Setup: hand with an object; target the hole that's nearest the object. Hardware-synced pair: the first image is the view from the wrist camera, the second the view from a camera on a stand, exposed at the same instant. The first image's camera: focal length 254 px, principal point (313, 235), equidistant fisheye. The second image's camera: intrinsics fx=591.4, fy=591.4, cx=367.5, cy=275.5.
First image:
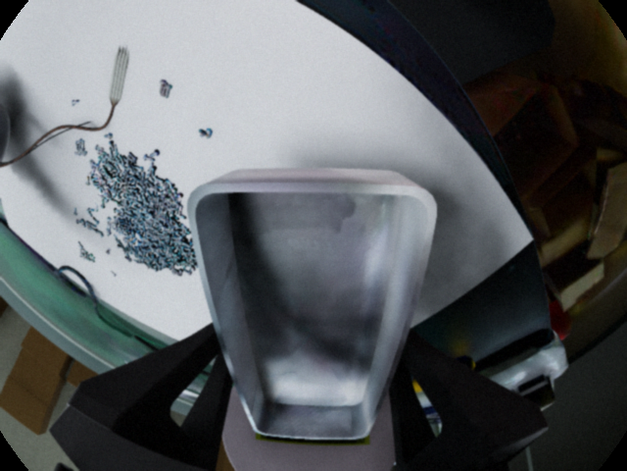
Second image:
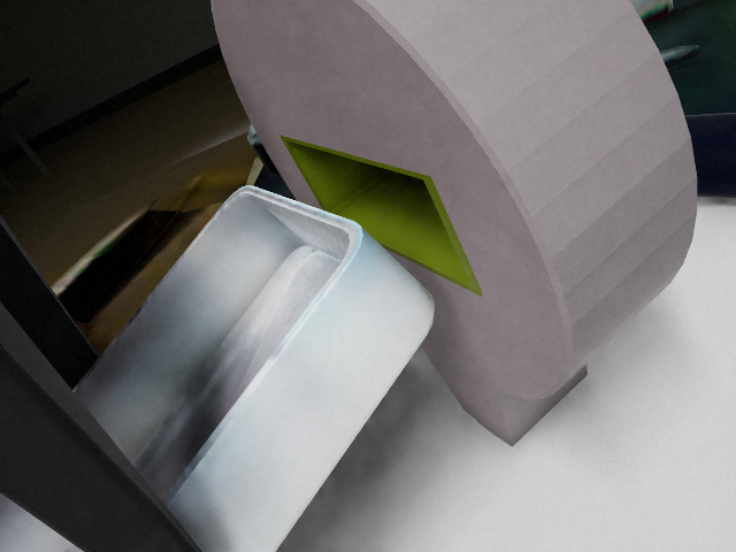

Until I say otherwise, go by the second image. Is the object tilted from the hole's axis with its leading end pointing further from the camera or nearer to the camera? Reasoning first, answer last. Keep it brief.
If it were straight, the object would be seen about 76° from end-on
It's seen about 81° from end-on
Its back end leans 81 - 76 = 5° further from the camera, so its leading end points nearer to the camera
Answer: Nearer
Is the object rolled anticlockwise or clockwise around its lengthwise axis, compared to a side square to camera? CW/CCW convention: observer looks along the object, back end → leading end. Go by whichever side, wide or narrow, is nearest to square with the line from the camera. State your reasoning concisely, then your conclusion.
Across its leading end, its midline runs from (294, 200) to (365, 264)
Square to the camera, that would run from (287, 200) to (376, 267)
So it's rolled about 31° clockwise
Answer: Clockwise
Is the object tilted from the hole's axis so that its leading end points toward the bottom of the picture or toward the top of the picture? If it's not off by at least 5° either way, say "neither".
Up
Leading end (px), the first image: (311, 420)
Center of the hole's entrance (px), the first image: (314, 423)
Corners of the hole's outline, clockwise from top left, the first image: (265, 400), (363, 405), (364, 443), (260, 438)
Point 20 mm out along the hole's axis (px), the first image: (315, 418)
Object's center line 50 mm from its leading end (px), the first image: (311, 377)
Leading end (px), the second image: (332, 234)
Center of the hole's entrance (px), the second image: (366, 204)
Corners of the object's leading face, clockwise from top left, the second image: (244, 183), (367, 225), (442, 299), (310, 239)
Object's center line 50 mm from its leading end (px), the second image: (201, 409)
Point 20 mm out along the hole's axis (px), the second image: (302, 252)
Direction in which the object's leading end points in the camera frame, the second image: [0.58, -0.80, 0.14]
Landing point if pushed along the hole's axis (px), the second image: (370, 205)
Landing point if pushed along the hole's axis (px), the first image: (311, 423)
